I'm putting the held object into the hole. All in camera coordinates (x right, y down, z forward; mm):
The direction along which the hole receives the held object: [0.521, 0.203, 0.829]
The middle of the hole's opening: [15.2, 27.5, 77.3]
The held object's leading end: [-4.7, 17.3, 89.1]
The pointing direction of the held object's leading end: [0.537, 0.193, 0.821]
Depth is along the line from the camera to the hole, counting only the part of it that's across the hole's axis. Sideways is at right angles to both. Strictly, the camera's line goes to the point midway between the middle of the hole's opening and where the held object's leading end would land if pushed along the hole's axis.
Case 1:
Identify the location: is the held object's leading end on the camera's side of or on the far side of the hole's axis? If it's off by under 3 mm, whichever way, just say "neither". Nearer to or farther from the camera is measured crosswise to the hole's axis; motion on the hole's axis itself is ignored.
Far side
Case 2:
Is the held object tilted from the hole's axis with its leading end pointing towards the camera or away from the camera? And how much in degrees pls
Towards, 1 degree
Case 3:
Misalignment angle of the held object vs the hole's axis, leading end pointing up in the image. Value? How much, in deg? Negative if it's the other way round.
0
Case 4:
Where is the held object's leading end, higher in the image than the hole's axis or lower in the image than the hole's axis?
Higher
